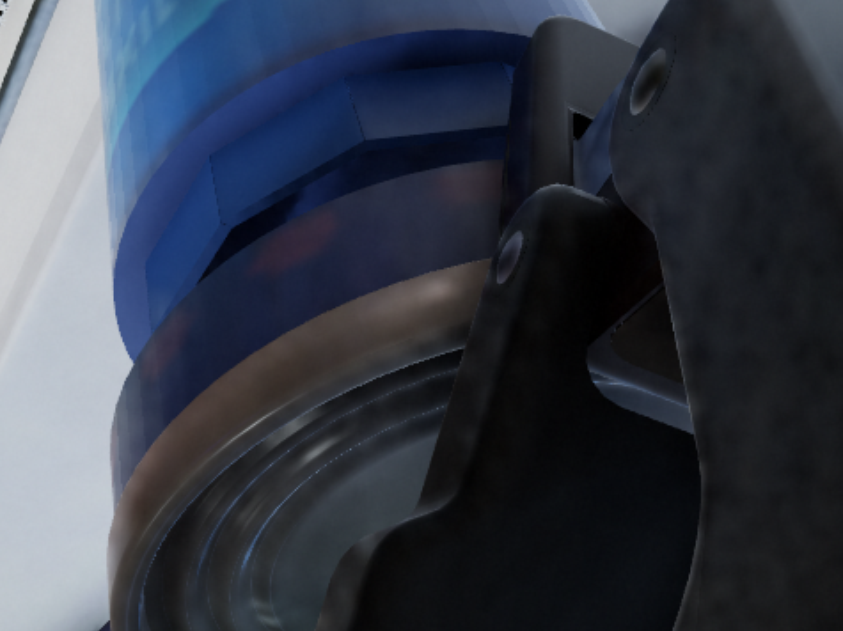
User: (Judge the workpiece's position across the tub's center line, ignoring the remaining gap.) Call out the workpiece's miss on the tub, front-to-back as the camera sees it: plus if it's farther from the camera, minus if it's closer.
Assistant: -3.1 mm
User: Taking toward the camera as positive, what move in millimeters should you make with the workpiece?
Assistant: -3.1 mm
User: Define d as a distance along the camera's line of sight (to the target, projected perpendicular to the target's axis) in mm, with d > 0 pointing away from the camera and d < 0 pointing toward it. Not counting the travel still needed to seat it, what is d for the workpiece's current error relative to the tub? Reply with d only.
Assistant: -3.1
